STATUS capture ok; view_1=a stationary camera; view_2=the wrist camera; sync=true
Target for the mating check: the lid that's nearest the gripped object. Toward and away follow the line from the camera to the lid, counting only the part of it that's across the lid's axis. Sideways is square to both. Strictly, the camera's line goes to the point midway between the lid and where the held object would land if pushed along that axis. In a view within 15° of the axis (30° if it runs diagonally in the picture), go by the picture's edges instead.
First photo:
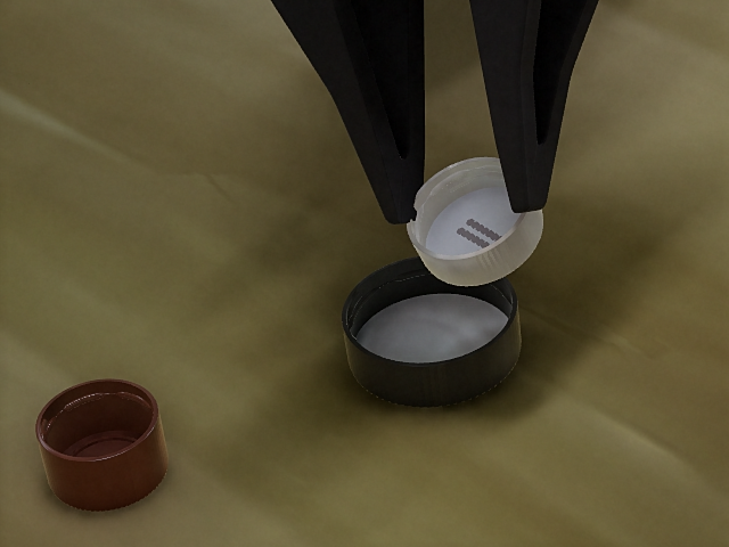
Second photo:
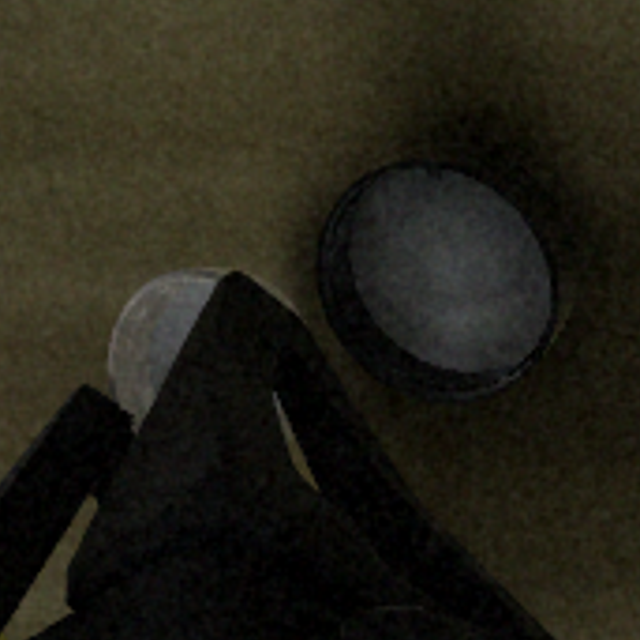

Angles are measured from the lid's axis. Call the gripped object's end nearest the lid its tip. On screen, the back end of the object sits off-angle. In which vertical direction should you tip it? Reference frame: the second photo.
Down
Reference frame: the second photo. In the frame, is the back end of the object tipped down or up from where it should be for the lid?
up
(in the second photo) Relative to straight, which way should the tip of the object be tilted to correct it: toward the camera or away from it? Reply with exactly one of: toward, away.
toward
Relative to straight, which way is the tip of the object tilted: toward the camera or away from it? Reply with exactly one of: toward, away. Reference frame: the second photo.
away
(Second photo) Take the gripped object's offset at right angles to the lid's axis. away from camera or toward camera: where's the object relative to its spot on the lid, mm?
away from camera, 18.4 mm
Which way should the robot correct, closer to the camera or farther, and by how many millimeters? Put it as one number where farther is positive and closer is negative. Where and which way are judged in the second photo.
-18.4 mm
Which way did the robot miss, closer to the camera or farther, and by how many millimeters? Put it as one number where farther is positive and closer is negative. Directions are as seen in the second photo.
+18.4 mm
